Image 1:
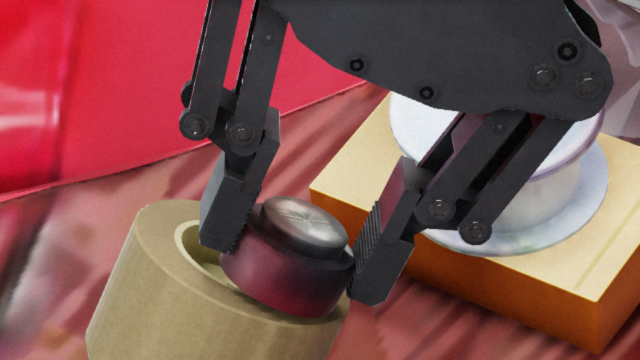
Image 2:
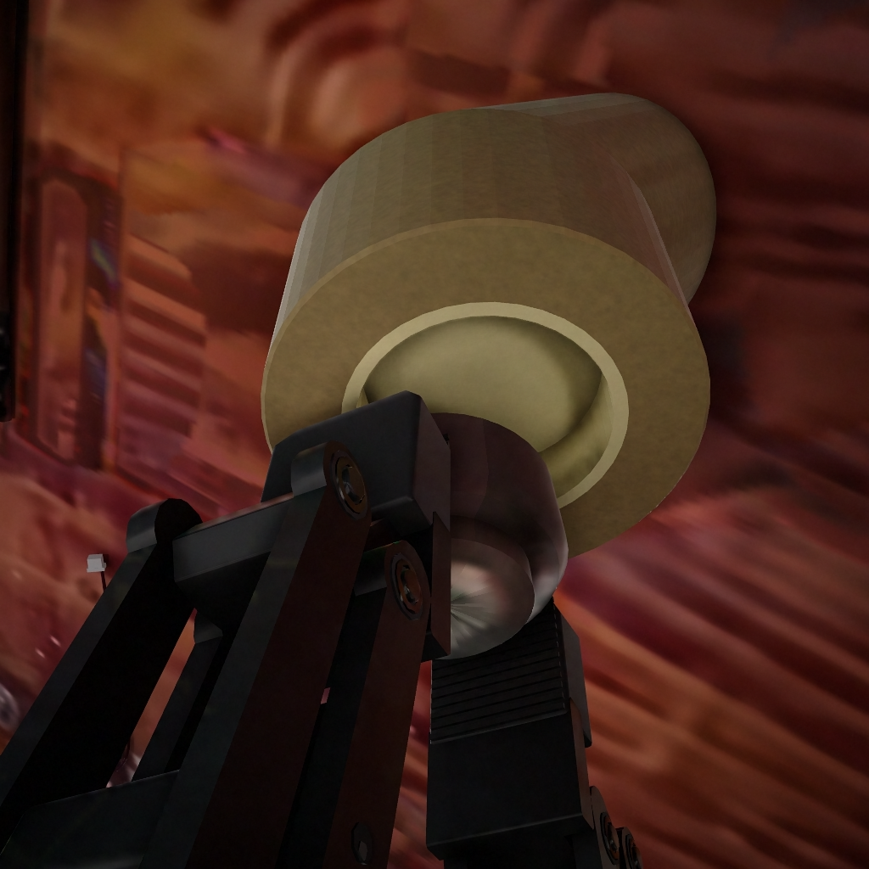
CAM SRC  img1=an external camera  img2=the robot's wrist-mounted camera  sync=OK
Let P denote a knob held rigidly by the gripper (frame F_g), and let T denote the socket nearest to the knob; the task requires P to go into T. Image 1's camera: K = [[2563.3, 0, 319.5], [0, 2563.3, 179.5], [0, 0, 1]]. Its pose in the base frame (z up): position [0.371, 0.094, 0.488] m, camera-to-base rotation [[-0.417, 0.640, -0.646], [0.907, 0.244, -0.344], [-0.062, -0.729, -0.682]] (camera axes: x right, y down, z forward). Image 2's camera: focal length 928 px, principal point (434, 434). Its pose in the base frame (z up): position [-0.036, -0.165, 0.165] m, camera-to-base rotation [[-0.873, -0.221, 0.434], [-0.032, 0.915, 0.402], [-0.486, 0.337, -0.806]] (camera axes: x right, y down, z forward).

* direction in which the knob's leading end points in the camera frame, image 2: [0.00, -0.65, 0.76]
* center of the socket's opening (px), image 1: (243, 260)
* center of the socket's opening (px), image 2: (484, 425)
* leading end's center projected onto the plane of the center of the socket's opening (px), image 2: (440, 489)
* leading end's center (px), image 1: (276, 282)
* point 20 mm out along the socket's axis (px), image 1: (276, 187)
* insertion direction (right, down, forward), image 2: [0.01, -0.63, 0.77]
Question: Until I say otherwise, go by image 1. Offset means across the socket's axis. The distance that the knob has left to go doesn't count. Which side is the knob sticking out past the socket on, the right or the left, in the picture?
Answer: right
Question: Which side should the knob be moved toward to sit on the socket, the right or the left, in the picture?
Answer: left
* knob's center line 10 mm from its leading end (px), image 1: (294, 245)
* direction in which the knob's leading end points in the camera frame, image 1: [-0.41, 0.84, 0.36]
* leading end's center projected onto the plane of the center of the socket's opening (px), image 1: (273, 289)
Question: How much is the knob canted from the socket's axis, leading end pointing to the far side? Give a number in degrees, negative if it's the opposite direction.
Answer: 0
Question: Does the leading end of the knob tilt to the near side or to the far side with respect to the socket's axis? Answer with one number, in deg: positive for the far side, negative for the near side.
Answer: 0
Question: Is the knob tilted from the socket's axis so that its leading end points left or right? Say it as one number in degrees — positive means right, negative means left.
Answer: -1
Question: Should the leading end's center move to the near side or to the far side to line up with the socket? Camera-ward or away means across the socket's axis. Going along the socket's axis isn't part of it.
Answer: far side
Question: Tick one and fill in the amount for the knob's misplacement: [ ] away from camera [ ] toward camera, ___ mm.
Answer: Toward camera, 7.8 mm
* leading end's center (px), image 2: (440, 499)
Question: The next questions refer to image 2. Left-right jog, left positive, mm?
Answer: -5.7 mm
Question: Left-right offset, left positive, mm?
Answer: 5.7 mm
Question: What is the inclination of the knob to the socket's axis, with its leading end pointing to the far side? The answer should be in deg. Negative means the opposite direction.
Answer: -1
